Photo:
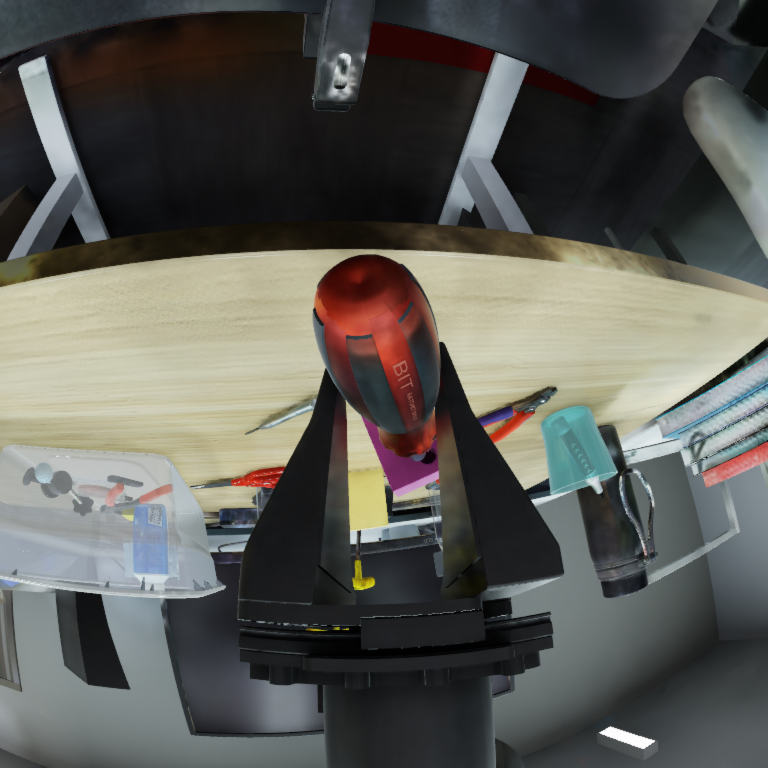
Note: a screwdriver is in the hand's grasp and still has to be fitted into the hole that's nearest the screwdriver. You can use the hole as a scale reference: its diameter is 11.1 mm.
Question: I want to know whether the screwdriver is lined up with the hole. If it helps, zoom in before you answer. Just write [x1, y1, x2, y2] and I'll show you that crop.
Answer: [380, 400, 480, 500]
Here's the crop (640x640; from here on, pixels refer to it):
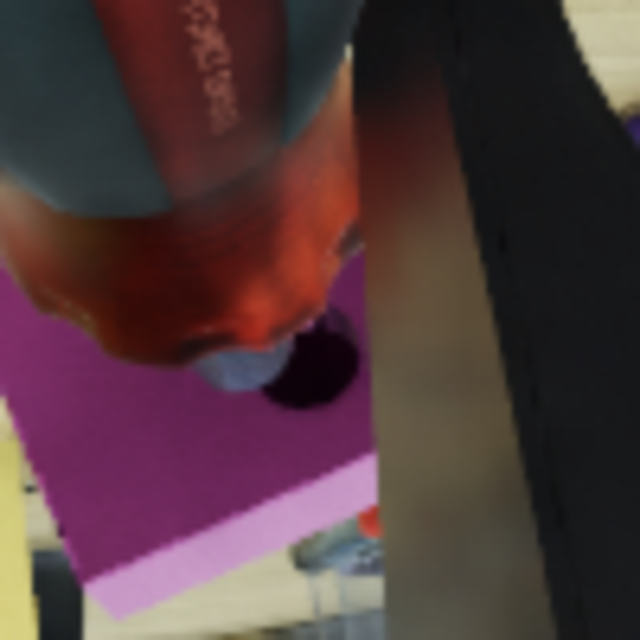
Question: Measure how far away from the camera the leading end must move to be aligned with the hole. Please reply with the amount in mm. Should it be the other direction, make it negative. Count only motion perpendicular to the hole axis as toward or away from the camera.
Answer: 0.3
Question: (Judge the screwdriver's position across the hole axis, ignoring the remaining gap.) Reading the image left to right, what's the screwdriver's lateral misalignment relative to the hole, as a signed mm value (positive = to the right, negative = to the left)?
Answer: -5.2 mm
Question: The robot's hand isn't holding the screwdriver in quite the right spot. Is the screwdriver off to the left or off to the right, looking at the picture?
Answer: It's off to the left.
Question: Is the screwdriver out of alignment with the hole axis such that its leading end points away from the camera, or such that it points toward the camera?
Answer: Away
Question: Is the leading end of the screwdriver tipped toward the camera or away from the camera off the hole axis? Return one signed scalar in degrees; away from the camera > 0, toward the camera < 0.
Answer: 2.6
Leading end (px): [237, 338]
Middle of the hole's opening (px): [303, 353]
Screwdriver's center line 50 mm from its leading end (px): [186, 185]
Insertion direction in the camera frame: [0.19, 0.42, 0.89]
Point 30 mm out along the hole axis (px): [272, 267]
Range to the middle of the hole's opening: 24.5 cm
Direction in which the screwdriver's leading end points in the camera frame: [0.15, 0.39, 0.91]
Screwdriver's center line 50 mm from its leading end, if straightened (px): [160, 163]
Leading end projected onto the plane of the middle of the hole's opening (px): [254, 376]
